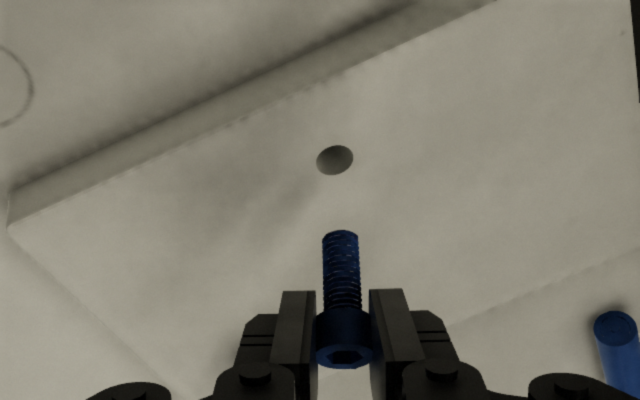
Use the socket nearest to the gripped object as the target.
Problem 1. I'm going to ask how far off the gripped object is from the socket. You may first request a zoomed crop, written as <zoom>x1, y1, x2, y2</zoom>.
<zoom>200, 120, 480, 400</zoom>
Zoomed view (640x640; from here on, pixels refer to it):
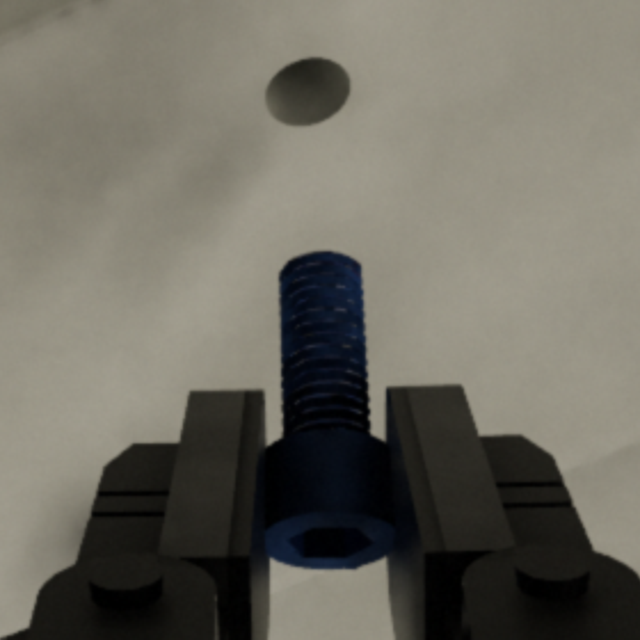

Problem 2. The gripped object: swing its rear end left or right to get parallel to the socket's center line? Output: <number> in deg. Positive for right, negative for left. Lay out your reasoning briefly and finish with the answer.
Leading end at (320,270)
20 mm back along its center line: (326,455)
If it were straight, that would be at (372,426)
The difference has a component of 54.2 px left
At about 11.04 px/mm, that's 54.2 / 11.04 = 4.9 mm
Its rear end leans asin(4.9 / 20) = 14° that way, so its leading end points right
Answer: 14

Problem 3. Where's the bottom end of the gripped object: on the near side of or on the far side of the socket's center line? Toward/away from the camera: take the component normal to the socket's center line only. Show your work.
Leading end at (320,270), socket at (308,93)
Gap along the axis ≈ 20.6 mm
Pushed straight in, it lands at (274,135)
Its miss has a component of 28.4 px to the far side
Scale that way ≈ 7.02 px/mm
Offset = 28.4 / 7.02 = 4.0 mm
Answer: far side

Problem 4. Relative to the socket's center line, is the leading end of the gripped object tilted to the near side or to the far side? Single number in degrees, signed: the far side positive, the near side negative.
-9

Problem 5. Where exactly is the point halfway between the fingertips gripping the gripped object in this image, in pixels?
(327,518)

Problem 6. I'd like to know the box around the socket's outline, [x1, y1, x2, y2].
[265, 59, 349, 126]

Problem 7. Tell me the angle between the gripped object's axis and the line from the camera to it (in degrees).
57

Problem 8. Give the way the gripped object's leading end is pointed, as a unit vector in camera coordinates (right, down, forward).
[-0.01, -0.81, 0.58]

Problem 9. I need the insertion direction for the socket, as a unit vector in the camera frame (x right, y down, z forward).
[-0.22, -0.66, 0.72]

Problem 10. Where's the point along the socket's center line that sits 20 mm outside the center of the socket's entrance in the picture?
(355,222)

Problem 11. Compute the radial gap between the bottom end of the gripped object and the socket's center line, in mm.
6.3
